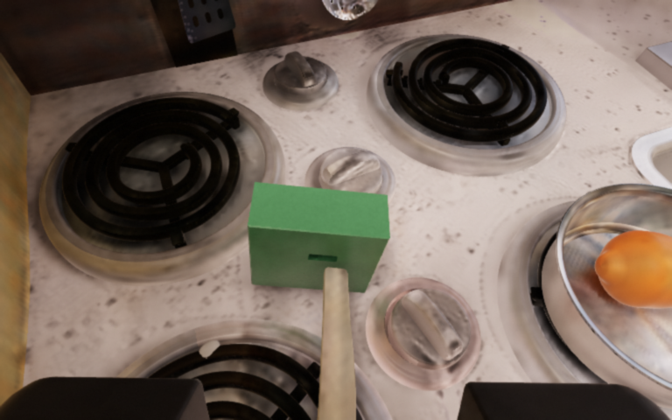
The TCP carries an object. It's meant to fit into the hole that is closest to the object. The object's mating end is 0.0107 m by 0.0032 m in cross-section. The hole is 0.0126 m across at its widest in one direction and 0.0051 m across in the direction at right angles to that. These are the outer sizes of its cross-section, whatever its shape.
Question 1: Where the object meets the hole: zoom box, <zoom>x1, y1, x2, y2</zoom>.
<zoom>270, 240, 410, 380</zoom>
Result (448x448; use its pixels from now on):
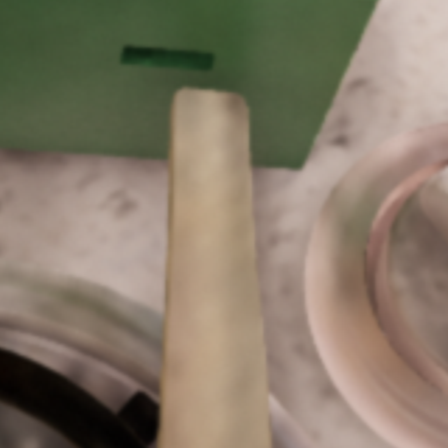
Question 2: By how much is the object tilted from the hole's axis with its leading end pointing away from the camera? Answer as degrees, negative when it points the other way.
8
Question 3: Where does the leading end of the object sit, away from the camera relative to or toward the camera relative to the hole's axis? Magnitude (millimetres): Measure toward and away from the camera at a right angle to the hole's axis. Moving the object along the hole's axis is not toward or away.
Away, 6.7 mm
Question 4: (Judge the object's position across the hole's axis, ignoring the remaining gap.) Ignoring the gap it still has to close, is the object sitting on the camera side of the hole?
No
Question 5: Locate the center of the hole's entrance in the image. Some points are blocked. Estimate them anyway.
(167, 58)
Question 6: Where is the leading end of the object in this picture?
(209, 97)
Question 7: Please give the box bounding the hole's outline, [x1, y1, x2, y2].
[120, 45, 216, 71]
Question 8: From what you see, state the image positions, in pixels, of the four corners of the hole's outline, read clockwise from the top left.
(123, 45), (216, 53), (211, 71), (120, 63)
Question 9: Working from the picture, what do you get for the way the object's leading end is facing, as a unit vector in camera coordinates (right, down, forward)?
[0.01, -0.73, 0.68]
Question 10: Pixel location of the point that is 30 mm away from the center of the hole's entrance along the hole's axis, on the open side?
(158, 271)
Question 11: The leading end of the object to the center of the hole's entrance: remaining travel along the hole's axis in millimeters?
2.2 mm
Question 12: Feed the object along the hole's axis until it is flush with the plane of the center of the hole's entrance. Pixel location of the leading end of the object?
(209, 82)
